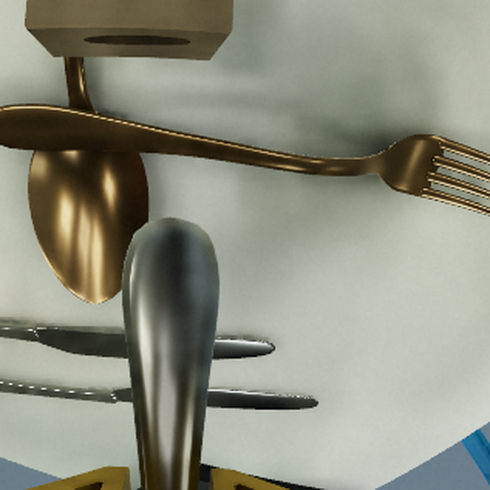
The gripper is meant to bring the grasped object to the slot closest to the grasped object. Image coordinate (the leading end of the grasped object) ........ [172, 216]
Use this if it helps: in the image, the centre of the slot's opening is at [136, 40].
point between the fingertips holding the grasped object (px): [170, 481]
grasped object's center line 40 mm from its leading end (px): [167, 435]
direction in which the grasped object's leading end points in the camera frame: [0.03, -1.00, -0.02]
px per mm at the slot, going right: 5.5
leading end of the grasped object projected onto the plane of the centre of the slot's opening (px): [180, 34]
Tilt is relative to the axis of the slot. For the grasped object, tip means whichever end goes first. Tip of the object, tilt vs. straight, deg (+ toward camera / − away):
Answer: -11.3°
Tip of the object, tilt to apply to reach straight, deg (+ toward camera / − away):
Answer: 11.3°
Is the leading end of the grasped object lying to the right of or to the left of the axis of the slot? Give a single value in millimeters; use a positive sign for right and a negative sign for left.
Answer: 7.6
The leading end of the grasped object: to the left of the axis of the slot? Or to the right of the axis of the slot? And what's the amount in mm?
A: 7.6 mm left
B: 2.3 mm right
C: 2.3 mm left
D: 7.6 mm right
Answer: D
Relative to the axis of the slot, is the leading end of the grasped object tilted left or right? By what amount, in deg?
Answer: right, 0.4°
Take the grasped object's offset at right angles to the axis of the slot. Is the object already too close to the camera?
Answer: Yes
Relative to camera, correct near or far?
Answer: Far
